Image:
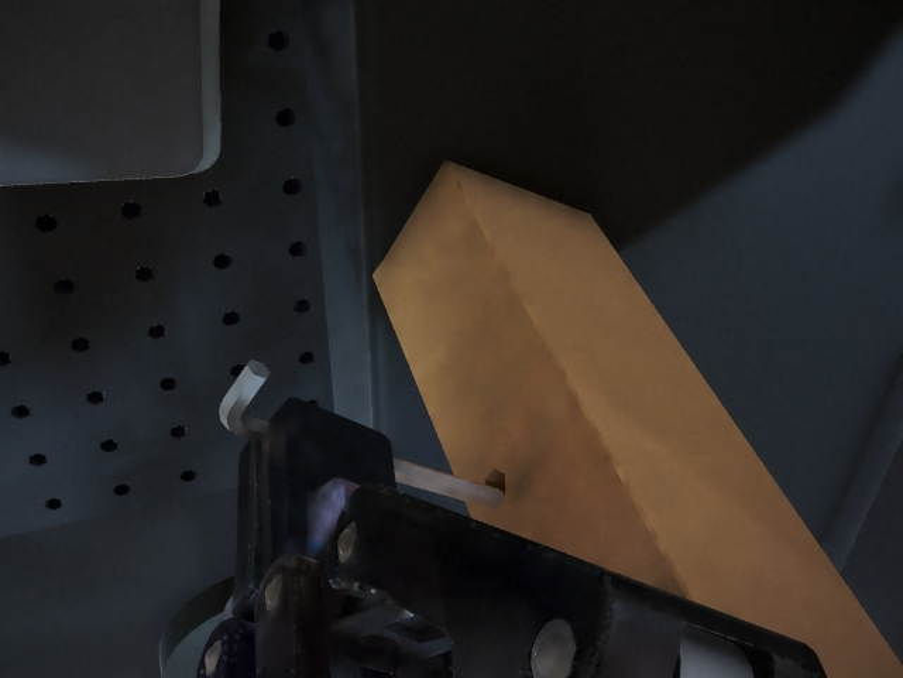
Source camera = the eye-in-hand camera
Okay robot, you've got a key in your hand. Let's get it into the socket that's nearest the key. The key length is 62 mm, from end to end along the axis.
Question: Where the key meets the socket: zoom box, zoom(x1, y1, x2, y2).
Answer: zoom(320, 380, 580, 640)
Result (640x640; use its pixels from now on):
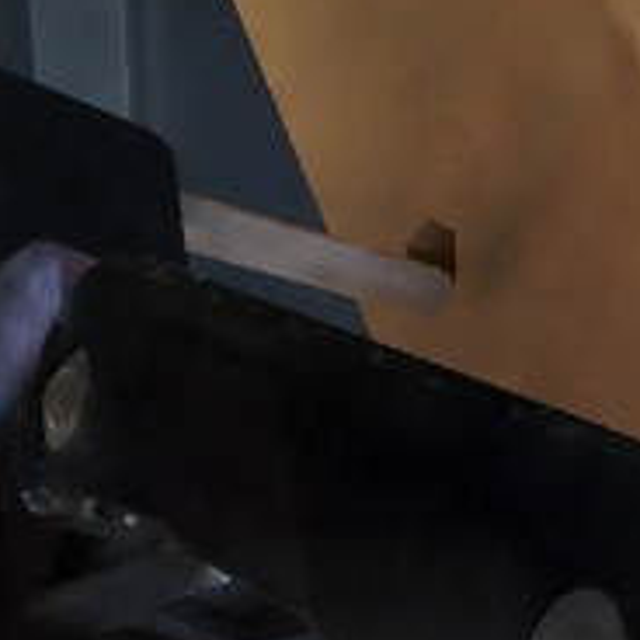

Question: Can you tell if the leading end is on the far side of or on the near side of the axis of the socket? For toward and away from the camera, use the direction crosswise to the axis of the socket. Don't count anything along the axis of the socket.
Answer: Near side

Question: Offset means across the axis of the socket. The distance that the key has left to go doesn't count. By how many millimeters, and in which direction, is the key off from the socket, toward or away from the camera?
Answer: 6 mm toward the camera

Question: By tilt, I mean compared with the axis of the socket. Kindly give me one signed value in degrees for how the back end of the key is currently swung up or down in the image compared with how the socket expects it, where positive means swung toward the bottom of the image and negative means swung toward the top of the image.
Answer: -6°

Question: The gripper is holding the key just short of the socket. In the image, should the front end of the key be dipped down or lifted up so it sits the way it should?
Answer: up

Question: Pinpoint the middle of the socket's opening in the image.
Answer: (430, 262)

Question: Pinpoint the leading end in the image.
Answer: (435, 293)

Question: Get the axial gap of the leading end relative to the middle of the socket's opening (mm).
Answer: 4 mm

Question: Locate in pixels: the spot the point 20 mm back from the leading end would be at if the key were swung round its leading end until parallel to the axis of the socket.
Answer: (228, 259)

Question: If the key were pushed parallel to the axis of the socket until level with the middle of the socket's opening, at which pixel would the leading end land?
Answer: (472, 299)

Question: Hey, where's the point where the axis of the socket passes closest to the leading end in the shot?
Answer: (394, 255)

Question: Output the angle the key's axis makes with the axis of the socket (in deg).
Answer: 6°
